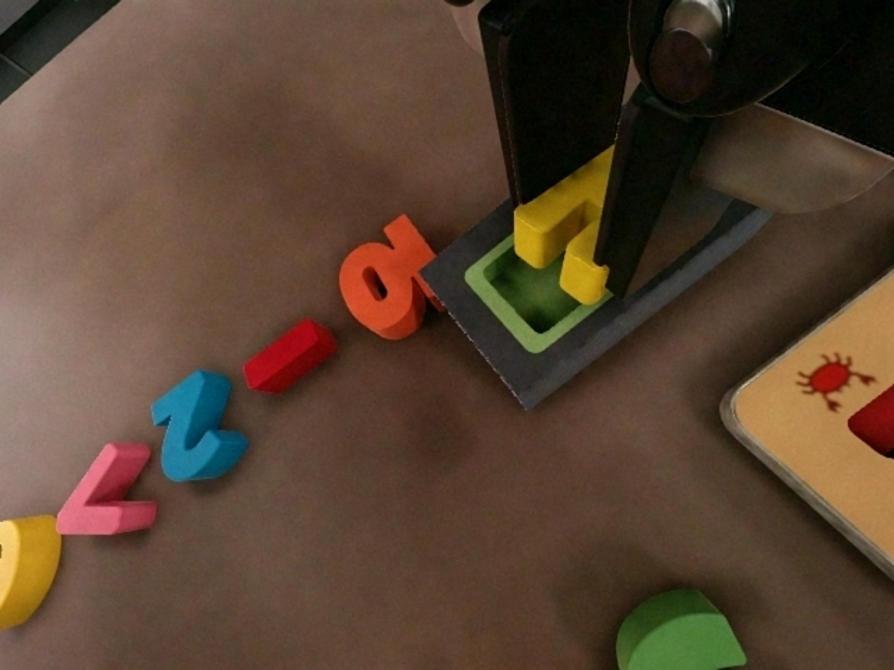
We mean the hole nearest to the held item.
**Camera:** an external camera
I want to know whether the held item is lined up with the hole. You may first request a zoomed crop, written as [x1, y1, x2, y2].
[360, 60, 800, 500]
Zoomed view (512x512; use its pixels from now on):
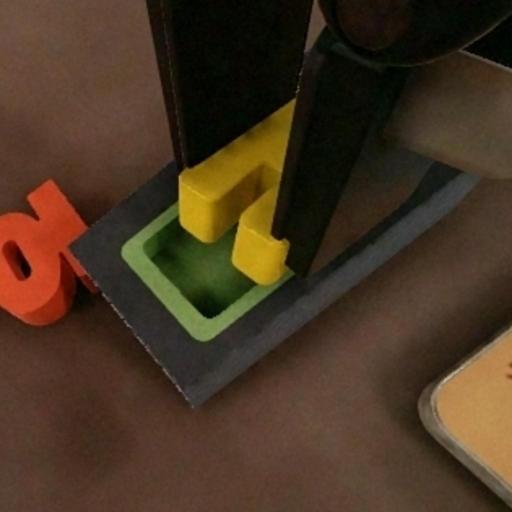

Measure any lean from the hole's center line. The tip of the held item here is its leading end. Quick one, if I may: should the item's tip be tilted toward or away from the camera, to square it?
Away

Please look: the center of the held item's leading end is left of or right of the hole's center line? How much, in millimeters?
right, 7.0 mm

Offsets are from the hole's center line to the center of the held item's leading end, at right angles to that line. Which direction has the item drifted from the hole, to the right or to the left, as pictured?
It has drifted to the right.

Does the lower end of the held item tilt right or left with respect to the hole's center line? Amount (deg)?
left, 5°

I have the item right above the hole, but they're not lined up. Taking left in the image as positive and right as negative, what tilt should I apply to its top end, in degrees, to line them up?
5°

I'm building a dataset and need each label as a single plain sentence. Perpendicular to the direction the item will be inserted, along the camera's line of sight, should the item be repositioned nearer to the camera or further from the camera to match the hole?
It should be repositioned nearer to the camera.

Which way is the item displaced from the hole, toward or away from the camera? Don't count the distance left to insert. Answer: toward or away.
away

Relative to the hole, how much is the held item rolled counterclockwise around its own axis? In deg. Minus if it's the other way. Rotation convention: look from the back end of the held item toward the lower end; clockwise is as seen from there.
6
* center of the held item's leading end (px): [276, 202]
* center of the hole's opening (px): [234, 232]
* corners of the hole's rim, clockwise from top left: [138, 247], [257, 151], [345, 215], [208, 322]
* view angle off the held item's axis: 41°
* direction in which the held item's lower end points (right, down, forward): [0.20, 0.39, 0.90]
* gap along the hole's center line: 3.6 mm
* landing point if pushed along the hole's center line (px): [274, 212]
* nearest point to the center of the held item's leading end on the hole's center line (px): [234, 222]
